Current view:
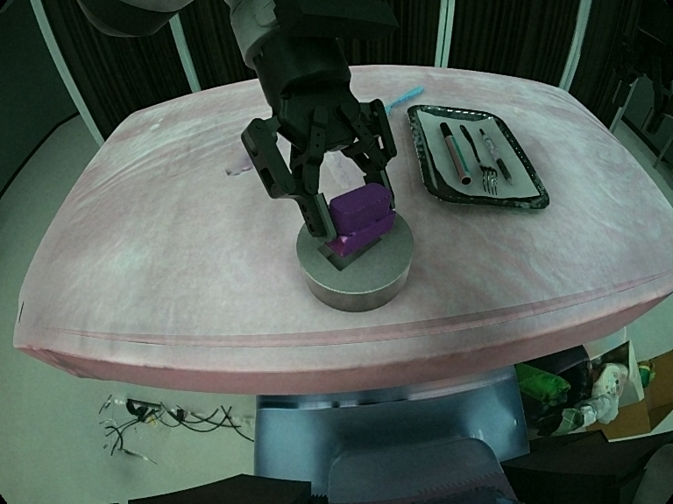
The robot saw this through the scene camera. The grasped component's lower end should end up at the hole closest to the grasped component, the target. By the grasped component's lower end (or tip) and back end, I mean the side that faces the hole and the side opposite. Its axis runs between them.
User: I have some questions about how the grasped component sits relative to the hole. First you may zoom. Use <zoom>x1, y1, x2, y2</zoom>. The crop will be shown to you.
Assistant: <zoom>280, 180, 410, 310</zoom>
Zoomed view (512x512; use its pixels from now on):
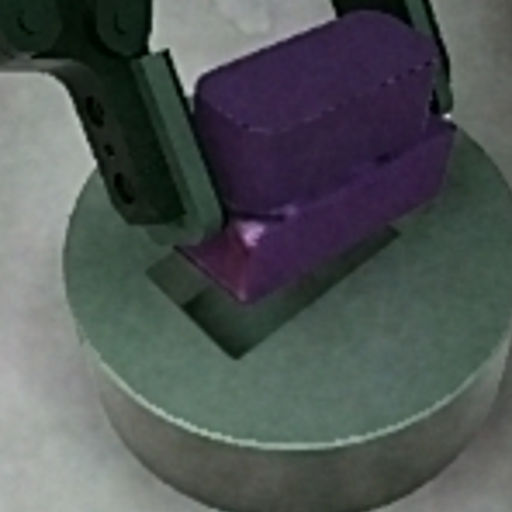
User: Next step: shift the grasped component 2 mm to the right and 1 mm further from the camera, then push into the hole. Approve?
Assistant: No. That move goes the wrong way. Tilt the grasped component's back end 7° to the left and 12° nearer to the camera, pivoting on its lower end. Shift the grasped component 2 mm to the left and 1 mm further from the camera. Then slide it straight in.
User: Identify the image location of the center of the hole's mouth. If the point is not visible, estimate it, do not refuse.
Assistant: x=294, y=237
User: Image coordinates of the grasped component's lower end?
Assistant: x=303, y=208
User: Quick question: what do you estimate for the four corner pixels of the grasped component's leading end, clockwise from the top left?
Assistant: x=148, y=227, x=349, y=127, x=444, y=192, x=246, y=308
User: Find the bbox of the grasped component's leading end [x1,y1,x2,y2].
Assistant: [148, 127, 444, 308]
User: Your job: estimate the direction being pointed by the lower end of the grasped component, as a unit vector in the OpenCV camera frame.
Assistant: [-0.07, 0.72, 0.69]
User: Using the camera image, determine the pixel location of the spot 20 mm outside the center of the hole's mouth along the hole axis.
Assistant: x=293, y=182
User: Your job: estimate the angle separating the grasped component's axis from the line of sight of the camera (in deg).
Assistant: 51°
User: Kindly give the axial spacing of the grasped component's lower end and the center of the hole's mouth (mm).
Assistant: 12 mm
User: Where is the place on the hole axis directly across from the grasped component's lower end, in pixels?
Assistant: x=293, y=206
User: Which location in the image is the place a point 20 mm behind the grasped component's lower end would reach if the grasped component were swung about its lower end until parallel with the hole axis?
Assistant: x=301, y=149
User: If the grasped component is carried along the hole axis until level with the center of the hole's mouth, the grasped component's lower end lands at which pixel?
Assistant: x=303, y=239
